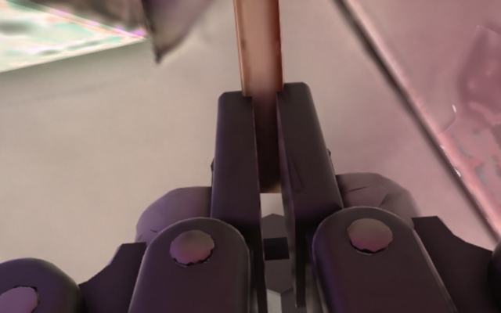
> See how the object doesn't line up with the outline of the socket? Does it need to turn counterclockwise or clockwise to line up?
counterclockwise
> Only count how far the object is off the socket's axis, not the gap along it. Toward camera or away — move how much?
5.9 mm away from the camera.
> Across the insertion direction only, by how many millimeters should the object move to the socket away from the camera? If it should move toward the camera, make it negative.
+5.9 mm
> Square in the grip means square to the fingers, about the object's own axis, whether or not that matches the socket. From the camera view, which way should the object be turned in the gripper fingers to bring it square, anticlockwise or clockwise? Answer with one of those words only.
anticlockwise
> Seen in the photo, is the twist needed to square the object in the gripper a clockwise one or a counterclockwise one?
It's a counterclockwise twist.
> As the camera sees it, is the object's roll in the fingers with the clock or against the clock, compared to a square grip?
with the clock
